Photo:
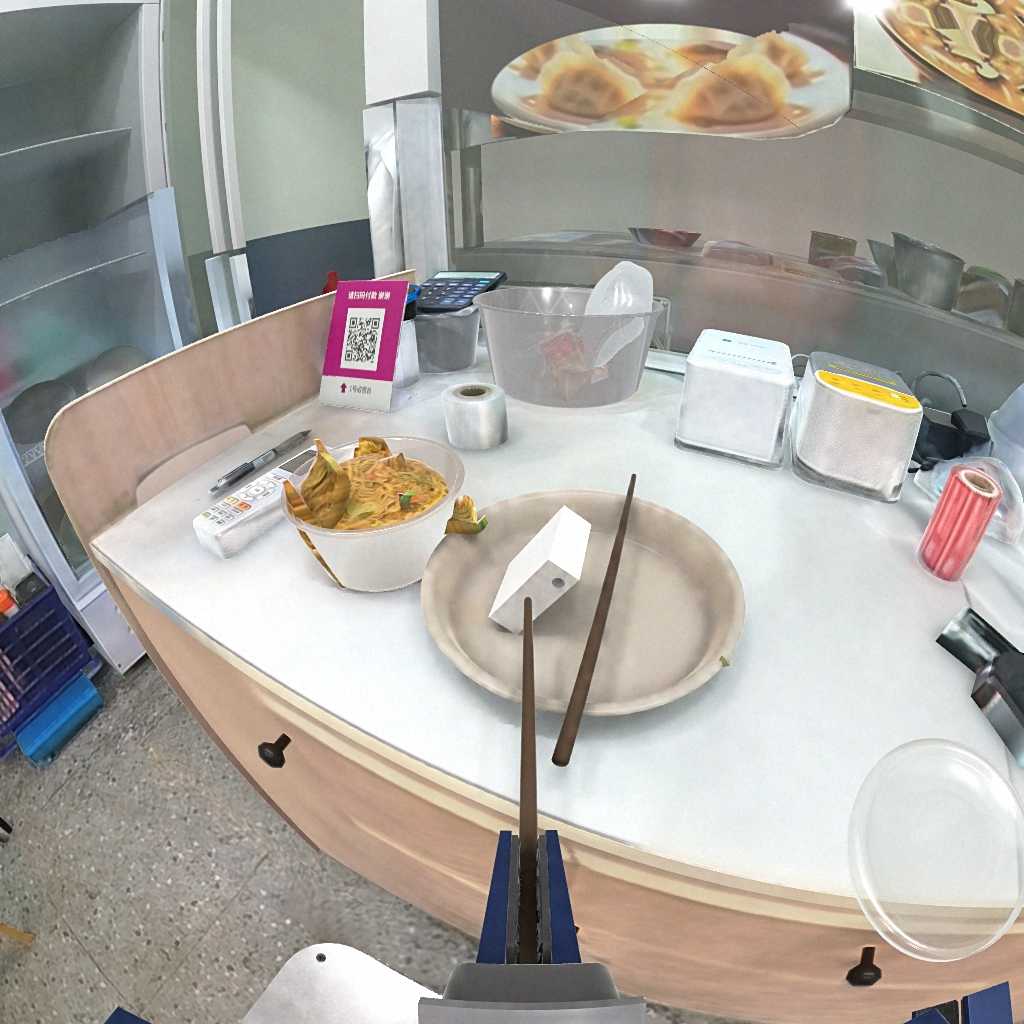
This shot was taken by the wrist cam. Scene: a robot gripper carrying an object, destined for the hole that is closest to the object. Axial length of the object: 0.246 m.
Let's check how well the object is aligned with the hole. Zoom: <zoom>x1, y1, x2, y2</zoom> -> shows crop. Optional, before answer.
<zoom>480, 570, 580, 670</zoom>
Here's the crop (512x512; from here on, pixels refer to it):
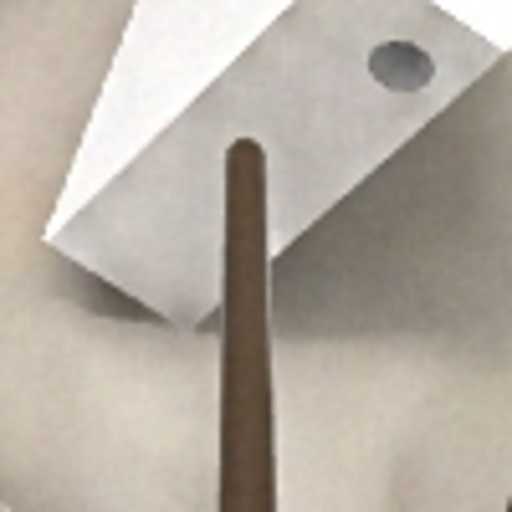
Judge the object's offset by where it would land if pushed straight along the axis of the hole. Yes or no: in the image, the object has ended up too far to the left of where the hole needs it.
Yes
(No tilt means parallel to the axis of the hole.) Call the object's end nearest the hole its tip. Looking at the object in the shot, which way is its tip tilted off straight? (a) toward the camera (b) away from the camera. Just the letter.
b
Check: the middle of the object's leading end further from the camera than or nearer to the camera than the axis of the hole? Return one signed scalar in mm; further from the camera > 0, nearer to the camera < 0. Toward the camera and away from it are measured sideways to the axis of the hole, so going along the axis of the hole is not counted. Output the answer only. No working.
4.5
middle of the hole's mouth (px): (401, 66)
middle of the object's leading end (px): (245, 145)
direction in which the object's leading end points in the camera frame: [0.02, -0.56, 0.83]
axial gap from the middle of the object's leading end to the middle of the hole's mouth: 12.6 mm
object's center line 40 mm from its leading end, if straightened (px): (145, 447)
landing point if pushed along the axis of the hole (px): (272, 62)
